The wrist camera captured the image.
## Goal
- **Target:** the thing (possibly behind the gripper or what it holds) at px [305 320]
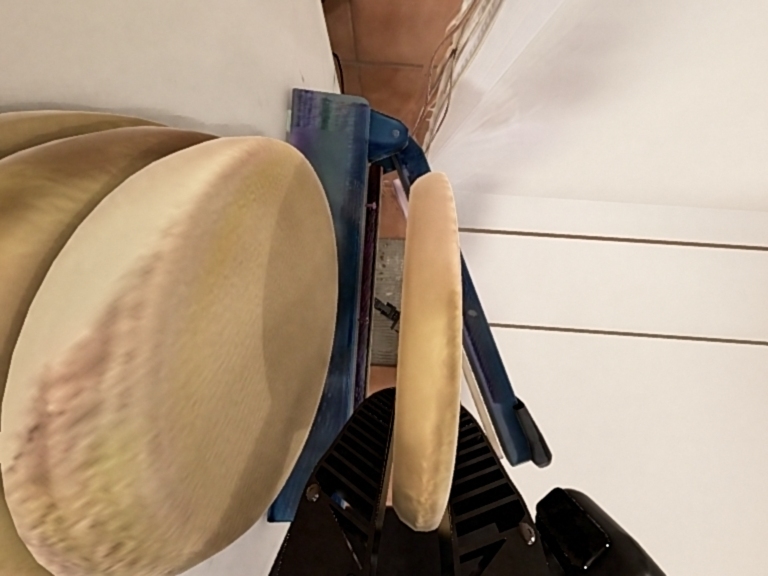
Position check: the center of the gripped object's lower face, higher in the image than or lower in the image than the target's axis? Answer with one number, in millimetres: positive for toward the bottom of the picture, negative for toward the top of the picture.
0.4
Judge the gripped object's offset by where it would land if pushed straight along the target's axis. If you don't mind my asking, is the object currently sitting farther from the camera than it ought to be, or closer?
farther
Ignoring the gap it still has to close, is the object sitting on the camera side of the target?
No
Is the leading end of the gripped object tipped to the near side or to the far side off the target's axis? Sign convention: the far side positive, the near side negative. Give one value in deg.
5.6
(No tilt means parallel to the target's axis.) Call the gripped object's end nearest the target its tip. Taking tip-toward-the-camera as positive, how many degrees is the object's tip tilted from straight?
-5.6 degrees
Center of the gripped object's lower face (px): (404, 327)
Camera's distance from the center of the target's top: 11.8 cm
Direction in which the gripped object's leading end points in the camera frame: [-0.99, -0.05, 0.11]
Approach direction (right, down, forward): [-1.00, -0.07, 0.01]
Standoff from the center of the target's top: 48.6 mm
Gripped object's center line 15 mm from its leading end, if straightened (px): (431, 329)
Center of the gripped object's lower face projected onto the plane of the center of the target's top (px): (316, 321)
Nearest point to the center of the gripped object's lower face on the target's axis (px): (407, 327)
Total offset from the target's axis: 18.5 mm
